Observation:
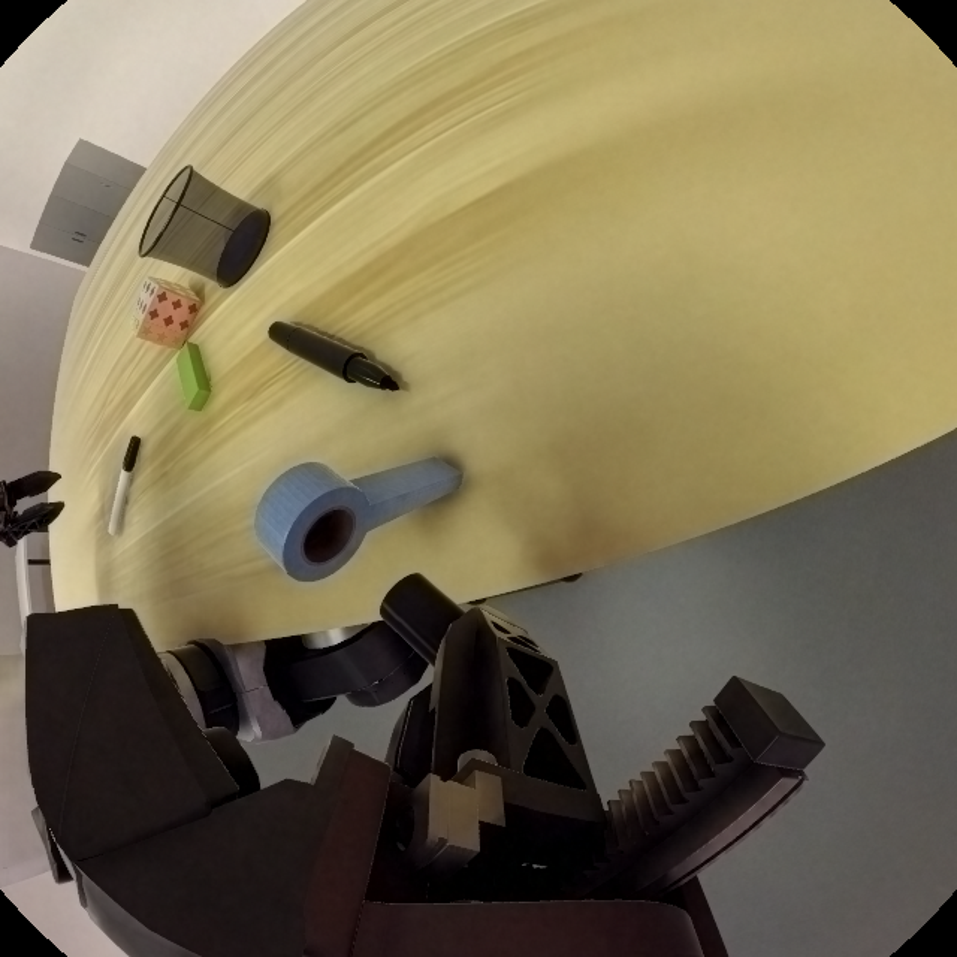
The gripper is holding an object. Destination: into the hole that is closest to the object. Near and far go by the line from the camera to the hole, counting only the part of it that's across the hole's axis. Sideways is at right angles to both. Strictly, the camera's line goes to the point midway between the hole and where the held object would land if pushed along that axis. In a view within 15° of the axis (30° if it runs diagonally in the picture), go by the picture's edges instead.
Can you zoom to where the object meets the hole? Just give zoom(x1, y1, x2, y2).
zoom(250, 470, 480, 700)
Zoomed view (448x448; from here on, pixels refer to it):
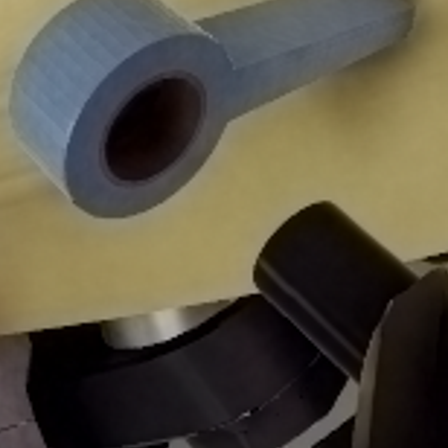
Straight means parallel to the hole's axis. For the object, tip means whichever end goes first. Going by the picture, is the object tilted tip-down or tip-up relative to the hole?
tip-up
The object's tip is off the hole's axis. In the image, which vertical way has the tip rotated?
Up
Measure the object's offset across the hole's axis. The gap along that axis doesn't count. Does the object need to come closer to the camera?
Yes.
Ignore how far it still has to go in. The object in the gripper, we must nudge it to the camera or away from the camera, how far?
To the camera, 1.7 mm.
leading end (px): [295, 245]
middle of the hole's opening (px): [154, 130]
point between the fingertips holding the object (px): [441, 331]
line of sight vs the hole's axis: 53°
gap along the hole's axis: 33.8 mm
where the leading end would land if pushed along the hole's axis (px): [161, 132]
